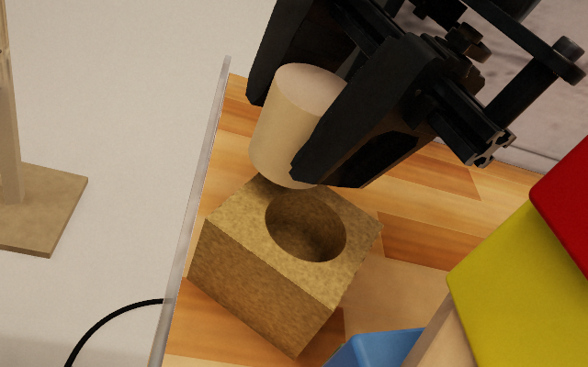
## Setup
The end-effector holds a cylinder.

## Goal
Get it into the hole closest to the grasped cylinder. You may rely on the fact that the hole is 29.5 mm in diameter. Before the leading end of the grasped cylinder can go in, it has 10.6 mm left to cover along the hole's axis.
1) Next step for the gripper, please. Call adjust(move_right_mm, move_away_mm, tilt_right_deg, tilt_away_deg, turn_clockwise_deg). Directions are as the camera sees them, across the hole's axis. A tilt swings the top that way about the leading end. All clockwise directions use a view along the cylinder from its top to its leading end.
adjust(16.1, -13.9, 0, -1, 0)
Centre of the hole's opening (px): (306, 225)
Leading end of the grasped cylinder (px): (287, 159)
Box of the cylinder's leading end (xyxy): [248, 132, 325, 189]
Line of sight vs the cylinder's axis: 52°
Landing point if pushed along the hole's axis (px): (278, 180)
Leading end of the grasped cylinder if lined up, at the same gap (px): (318, 205)
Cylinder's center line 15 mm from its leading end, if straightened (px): (302, 126)
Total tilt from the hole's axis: 1°
